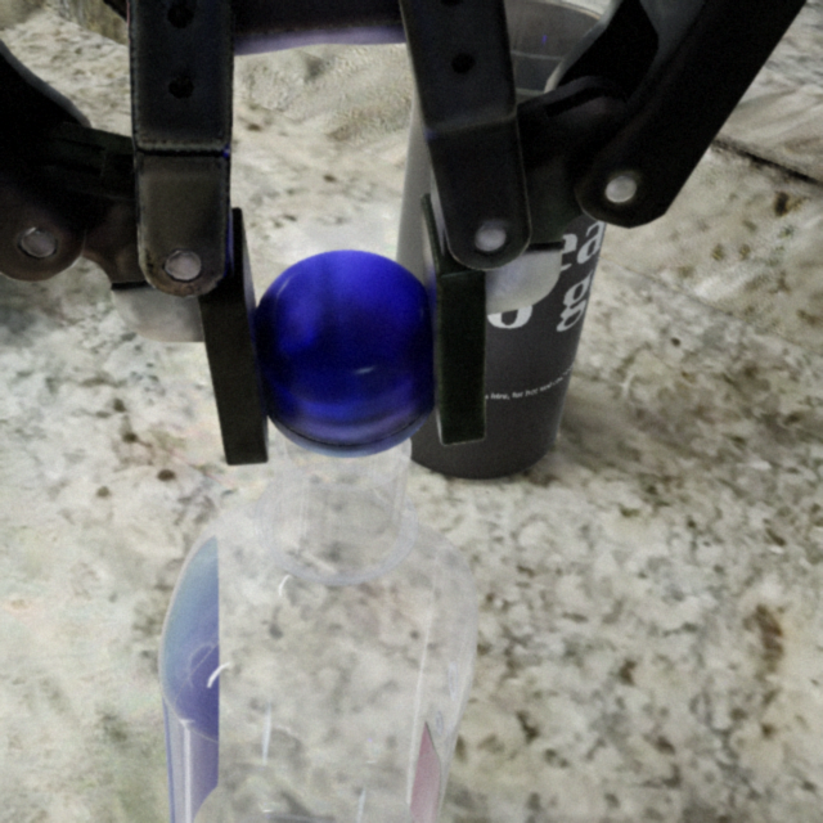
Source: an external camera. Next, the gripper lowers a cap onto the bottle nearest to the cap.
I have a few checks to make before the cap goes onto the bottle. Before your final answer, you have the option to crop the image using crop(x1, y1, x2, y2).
crop(170, 250, 600, 680)
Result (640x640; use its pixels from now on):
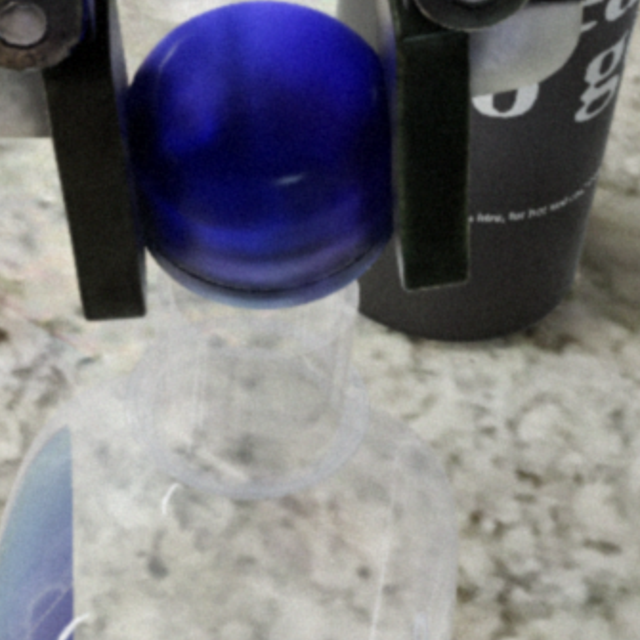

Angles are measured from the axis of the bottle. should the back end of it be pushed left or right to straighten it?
right

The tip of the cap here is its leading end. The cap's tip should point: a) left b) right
a

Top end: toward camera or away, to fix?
away

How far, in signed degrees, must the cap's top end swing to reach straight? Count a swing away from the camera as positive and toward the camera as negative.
+16°

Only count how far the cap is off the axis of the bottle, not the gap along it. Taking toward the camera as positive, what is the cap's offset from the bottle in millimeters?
5.4 mm

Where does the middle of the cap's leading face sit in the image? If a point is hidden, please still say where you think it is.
(267, 197)

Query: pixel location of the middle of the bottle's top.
(258, 287)

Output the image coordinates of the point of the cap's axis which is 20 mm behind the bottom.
(259, 91)

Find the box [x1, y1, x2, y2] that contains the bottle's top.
[158, 219, 358, 359]

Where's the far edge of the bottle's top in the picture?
(264, 220)

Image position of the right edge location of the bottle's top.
(360, 295)

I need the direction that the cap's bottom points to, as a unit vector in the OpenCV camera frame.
[0.01, 0.55, 0.84]

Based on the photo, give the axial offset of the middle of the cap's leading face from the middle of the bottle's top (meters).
0.0193 m

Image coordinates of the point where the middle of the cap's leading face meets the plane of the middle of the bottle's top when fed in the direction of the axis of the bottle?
(257, 317)

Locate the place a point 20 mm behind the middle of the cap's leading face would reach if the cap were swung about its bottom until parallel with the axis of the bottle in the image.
(279, 57)

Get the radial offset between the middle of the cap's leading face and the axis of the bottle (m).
0.0054 m
